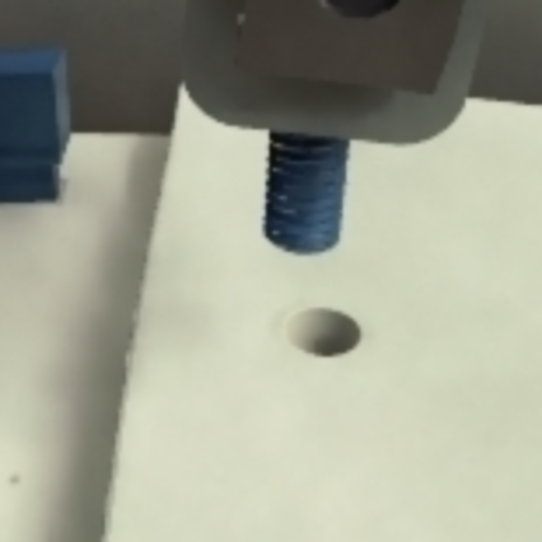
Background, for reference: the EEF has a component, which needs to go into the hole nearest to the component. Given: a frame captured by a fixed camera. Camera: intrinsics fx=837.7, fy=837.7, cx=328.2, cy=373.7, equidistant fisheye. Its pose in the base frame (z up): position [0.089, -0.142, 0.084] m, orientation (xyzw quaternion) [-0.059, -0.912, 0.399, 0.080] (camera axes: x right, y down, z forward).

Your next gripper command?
Move the component 3.5 mm right and 7.0 mm away from the camera. Then slide it straight in.
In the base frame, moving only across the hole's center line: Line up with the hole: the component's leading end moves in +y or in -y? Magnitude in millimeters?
6.1 mm -y
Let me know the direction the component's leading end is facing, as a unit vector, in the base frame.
[0.00, 0.01, -1.00]
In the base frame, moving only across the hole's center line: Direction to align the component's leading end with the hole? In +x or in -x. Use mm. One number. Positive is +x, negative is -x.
-4.9
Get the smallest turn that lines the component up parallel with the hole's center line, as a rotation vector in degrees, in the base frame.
[-1, 0, 0]
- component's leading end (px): x=301, y=236
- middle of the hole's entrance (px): x=322, y=330
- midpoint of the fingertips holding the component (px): x=321, y=2
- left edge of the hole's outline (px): x=285, y=326
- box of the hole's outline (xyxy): [285, 307, 359, 354]
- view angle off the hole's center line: 51 degrees
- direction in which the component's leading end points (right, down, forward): [-0.09, 0.75, 0.66]
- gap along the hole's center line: 17.7 mm
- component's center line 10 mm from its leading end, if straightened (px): x=309, y=148
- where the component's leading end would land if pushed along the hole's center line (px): x=289, y=365
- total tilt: 1 degree
